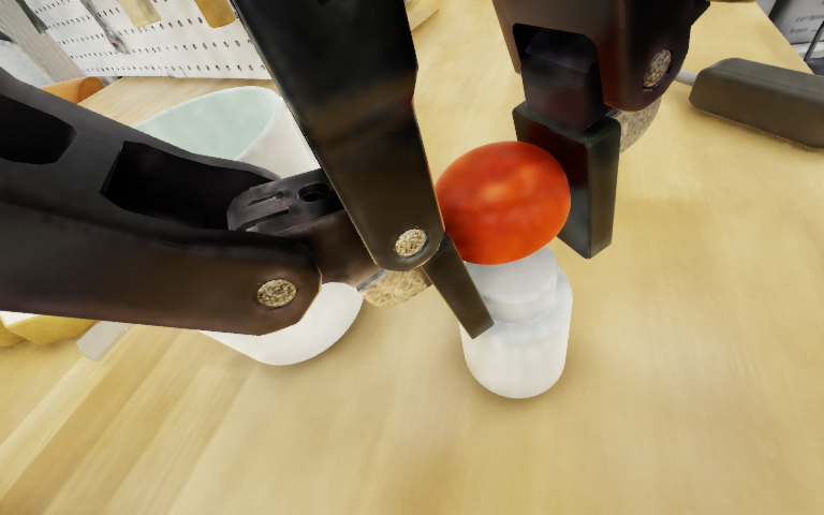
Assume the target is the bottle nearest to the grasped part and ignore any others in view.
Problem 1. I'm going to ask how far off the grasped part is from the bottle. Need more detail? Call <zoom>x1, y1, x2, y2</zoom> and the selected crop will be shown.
<zoom>400, 120, 620, 340</zoom>
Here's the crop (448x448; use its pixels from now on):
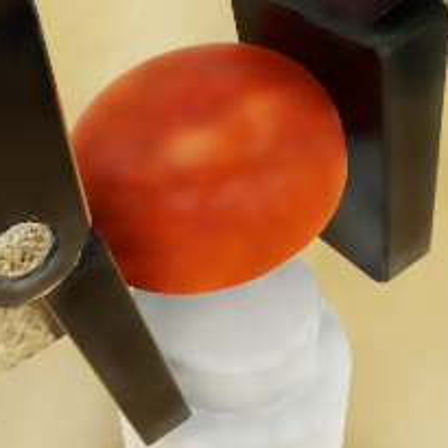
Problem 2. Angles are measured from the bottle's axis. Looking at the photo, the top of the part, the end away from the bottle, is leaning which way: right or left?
left
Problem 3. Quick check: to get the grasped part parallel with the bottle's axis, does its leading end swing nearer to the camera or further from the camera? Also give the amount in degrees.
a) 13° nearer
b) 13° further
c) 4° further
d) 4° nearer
d
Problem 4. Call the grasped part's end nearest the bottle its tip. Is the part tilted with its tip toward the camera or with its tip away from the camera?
It's tilted 4° with its tip away from the camera.
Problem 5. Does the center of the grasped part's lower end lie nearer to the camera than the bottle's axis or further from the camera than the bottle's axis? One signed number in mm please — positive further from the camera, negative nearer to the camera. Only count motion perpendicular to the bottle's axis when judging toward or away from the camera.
5
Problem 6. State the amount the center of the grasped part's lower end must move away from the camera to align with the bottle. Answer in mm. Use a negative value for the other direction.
-5
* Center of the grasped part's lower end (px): [198, 185]
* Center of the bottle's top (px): [223, 292]
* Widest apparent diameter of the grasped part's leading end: 282 px
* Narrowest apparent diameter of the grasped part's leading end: 196 px
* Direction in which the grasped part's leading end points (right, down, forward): [0.39, 0.56, 0.73]
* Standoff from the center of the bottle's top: 14 mm
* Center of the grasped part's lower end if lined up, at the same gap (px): [220, 214]
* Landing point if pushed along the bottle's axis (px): [204, 263]
